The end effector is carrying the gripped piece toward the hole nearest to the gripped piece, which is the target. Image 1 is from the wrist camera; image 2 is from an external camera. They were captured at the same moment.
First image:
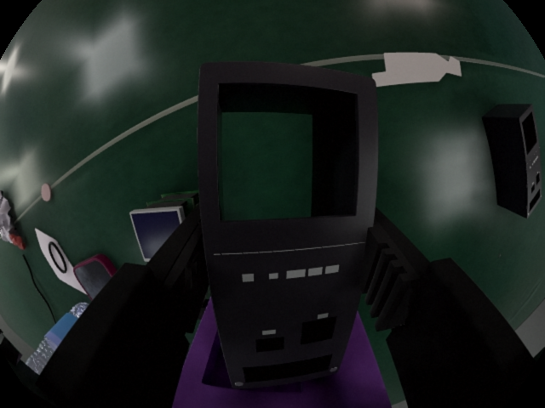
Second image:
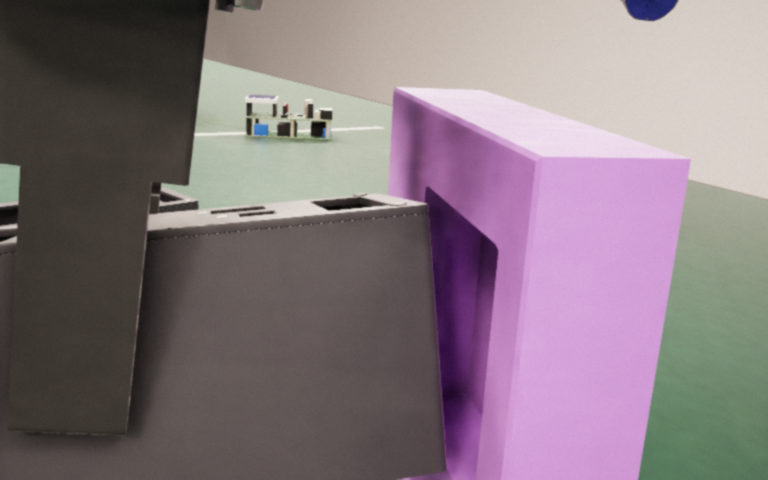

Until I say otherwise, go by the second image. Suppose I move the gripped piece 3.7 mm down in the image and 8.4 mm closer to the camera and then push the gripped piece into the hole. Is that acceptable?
No. Tilt the gripped piece's back end 5° up in the image, pivoting on its leading end. Turn it 11° clockwise, as seen from its back end. Then make that move, and guide it straight in.
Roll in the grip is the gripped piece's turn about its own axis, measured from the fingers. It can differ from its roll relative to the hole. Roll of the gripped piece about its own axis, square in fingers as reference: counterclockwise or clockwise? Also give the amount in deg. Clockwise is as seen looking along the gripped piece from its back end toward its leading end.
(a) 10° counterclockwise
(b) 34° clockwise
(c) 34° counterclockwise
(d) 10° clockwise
a
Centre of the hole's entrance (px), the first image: [256, 348]
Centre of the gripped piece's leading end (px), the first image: [277, 344]
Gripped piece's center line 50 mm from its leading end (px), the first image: [278, 240]
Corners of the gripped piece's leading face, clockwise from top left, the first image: [231, 316], [306, 309], [337, 373], [232, 389]
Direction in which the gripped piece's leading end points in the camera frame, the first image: [0.00, 0.98, 0.21]
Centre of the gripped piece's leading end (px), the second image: [411, 315]
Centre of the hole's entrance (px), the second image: [446, 335]
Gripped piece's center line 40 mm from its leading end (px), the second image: [187, 343]
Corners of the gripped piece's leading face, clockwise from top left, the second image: [380, 193], [431, 203], [450, 470], [396, 398]
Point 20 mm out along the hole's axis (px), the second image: [332, 339]
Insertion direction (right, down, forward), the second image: [0.98, -0.01, 0.21]
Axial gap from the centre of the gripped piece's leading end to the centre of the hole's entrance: 4.1 mm
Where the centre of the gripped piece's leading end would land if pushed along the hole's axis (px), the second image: [432, 315]
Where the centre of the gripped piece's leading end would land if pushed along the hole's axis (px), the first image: [276, 349]
